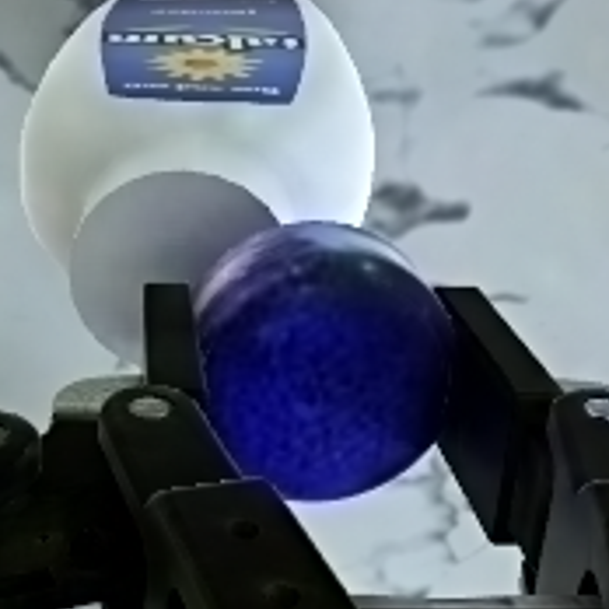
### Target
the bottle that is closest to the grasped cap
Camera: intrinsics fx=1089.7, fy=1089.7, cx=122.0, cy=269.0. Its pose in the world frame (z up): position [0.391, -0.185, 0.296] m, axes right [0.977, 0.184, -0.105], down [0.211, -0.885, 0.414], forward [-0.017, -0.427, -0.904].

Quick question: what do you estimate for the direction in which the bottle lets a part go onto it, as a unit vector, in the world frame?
[0.00, 0.00, -1.00]
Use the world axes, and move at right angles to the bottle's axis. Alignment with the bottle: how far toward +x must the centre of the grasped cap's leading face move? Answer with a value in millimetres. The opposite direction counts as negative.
-21
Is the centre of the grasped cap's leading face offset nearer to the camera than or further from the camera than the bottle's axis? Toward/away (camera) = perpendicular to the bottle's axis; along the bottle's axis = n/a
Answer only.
further
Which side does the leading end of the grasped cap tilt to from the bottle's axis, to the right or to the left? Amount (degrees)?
left, 7°
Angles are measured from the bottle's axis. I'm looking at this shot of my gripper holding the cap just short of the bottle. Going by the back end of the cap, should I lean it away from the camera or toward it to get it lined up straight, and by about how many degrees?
Away from the camera, 3°
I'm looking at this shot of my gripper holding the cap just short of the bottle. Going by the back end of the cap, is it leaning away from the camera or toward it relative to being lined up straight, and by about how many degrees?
Toward the camera, 3°
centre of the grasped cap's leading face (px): (305, 342)
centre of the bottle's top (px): (180, 277)
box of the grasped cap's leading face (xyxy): [176, 220, 435, 452]
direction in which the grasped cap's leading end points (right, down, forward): [-0.02, -0.36, 0.93]
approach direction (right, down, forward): [0.11, -0.41, 0.90]
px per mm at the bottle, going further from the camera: 5.7
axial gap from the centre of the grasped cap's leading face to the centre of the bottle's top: 8 mm
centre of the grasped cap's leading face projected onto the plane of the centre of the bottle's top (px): (303, 318)
